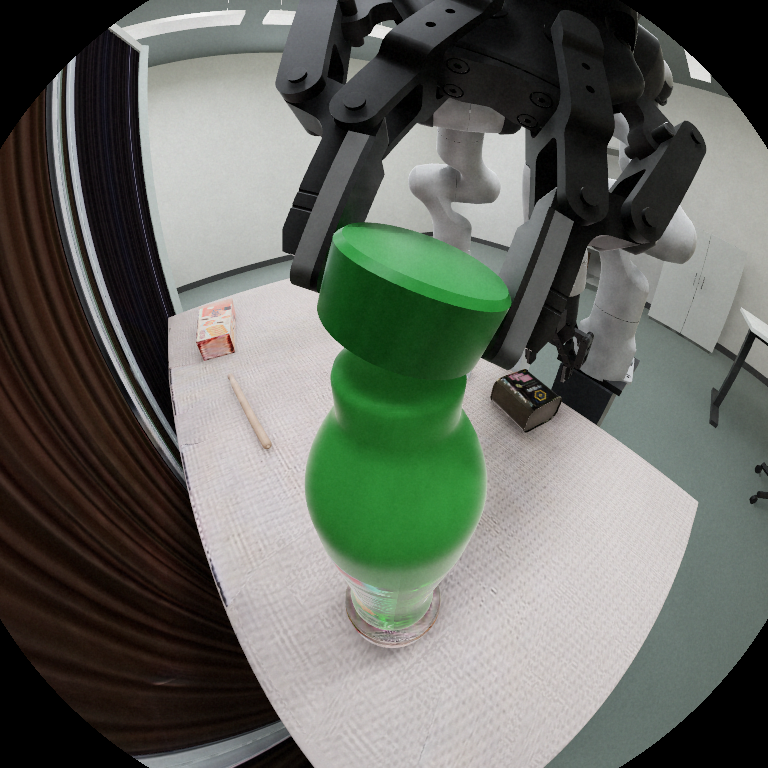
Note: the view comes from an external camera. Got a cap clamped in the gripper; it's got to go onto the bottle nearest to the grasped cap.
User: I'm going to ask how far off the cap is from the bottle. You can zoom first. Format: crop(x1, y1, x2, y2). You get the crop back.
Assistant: crop(270, 210, 510, 450)
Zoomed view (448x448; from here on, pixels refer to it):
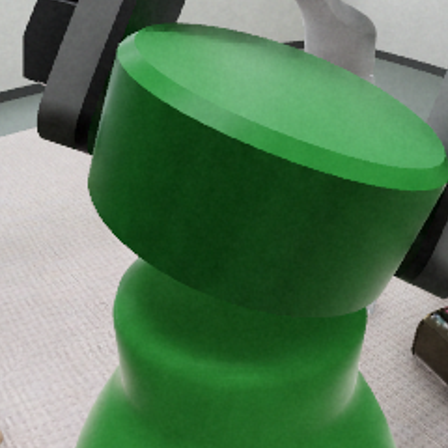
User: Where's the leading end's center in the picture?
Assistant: [246, 207]
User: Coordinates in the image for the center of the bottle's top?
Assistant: [240, 286]
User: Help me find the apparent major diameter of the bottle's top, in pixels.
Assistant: 252
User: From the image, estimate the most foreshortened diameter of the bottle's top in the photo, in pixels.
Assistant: 145
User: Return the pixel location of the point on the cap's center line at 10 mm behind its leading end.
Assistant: [273, 138]
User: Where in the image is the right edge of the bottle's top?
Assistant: [366, 289]
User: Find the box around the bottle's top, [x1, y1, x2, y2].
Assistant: [114, 226, 366, 372]
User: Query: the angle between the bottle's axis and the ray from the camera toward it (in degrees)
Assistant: 56.1
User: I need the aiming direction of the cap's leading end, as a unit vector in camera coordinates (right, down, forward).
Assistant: [-0.29, 0.71, 0.64]
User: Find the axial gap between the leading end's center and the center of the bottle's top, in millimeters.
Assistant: 10
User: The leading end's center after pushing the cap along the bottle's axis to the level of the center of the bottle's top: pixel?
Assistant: [244, 274]
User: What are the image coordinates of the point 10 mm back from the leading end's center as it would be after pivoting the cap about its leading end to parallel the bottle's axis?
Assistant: [247, 132]
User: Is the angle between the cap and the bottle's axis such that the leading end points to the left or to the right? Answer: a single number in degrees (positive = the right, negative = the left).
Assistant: -18.0
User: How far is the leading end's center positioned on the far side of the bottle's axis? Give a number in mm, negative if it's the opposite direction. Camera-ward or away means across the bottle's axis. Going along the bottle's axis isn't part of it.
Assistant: 3
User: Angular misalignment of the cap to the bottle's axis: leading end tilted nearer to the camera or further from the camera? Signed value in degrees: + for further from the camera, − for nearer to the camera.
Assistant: 3.1
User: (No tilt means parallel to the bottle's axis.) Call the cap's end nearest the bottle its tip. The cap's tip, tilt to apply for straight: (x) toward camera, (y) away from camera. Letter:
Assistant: x
